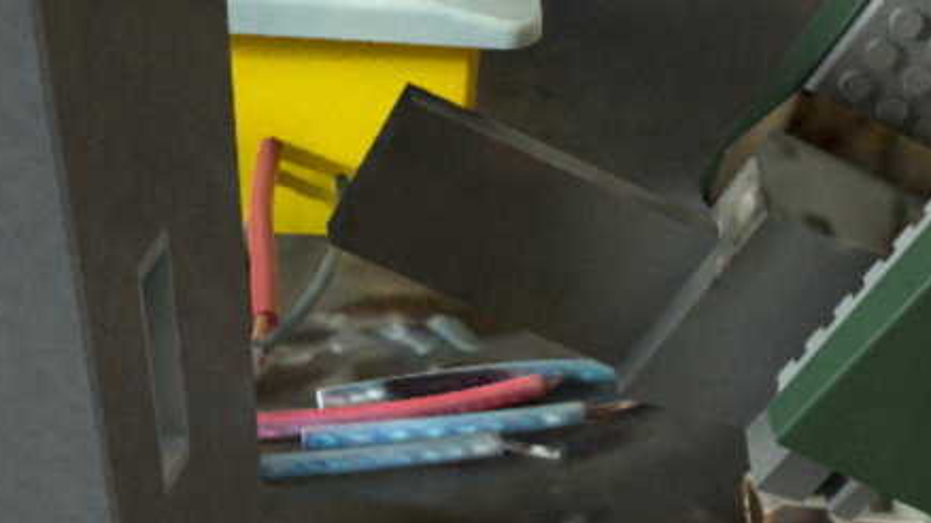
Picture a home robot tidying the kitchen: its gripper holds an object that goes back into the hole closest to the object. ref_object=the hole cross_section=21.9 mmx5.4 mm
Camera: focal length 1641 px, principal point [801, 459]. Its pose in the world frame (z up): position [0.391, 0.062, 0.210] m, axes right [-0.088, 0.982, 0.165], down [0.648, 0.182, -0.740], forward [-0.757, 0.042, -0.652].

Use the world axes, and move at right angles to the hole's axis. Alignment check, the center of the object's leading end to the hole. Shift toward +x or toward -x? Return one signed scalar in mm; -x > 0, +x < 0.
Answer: -15.9

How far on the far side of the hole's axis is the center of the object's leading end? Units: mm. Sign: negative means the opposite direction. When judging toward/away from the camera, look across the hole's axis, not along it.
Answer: +4.5

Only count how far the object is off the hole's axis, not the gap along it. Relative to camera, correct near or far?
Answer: Near

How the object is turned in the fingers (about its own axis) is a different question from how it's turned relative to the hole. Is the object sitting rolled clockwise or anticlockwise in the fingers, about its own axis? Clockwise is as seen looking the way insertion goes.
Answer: Anticlockwise

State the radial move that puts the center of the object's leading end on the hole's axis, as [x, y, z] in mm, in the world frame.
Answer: [15.9, 0.0, -13.4]

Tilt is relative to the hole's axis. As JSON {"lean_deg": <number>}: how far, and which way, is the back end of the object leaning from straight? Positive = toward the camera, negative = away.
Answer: {"lean_deg": -25}

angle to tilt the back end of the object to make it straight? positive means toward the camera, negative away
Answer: +25°

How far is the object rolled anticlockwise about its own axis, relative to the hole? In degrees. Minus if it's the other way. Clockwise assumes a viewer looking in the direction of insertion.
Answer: +5

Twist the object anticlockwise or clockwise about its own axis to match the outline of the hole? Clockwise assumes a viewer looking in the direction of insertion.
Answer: Clockwise

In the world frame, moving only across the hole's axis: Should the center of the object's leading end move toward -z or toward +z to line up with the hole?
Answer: -z

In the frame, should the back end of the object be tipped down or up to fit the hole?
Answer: up

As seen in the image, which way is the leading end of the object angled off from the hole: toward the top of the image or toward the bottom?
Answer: top

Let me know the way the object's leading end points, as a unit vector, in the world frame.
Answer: [0.22, -0.89, 0.39]

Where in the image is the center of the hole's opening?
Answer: [165, 367]

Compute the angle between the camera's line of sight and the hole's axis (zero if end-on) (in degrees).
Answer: 71°

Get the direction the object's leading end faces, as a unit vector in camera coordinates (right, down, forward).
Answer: [-0.83, -0.31, -0.46]

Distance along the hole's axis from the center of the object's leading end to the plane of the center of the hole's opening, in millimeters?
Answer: 12.4 mm

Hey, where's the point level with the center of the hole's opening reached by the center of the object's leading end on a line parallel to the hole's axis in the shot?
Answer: [221, 137]
